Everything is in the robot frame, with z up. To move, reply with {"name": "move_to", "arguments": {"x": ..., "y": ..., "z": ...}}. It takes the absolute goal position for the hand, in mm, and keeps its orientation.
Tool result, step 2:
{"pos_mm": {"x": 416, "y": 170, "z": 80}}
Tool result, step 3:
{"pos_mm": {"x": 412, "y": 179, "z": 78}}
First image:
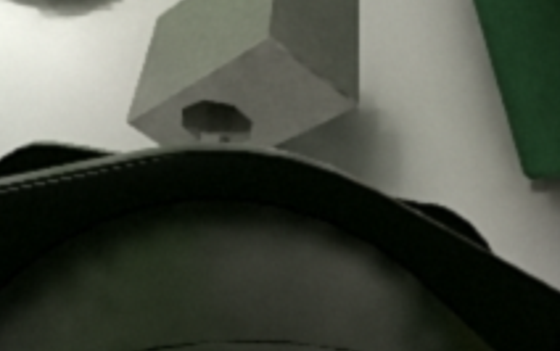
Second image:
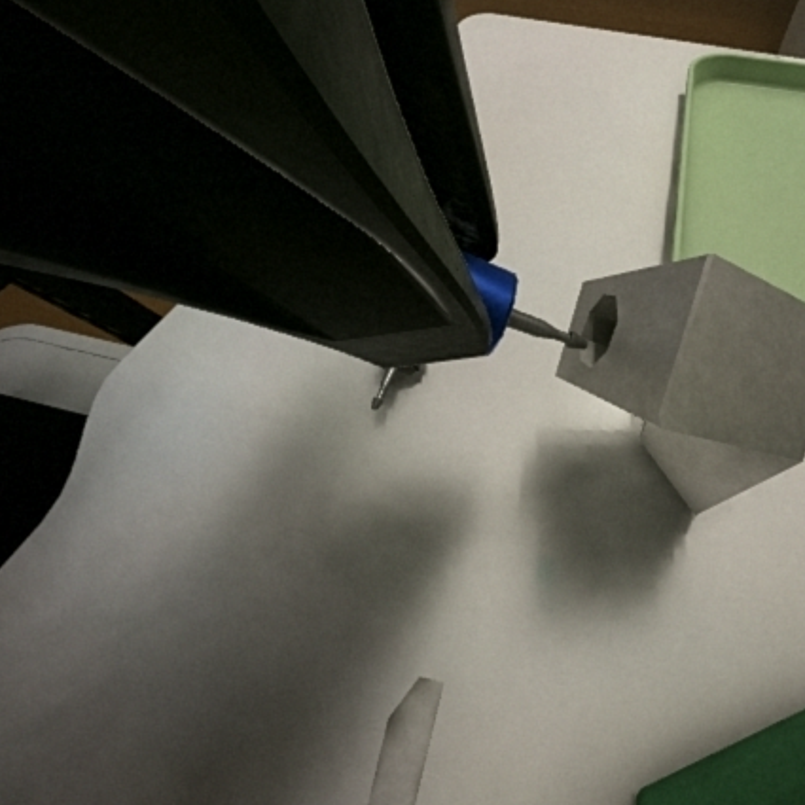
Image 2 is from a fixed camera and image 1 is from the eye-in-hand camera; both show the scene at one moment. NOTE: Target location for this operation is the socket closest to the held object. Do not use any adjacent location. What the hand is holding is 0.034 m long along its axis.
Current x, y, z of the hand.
{"x": 412, "y": 179, "z": 78}
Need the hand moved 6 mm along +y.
{"name": "move_to", "arguments": {"x": 412, "y": 185, "z": 78}}
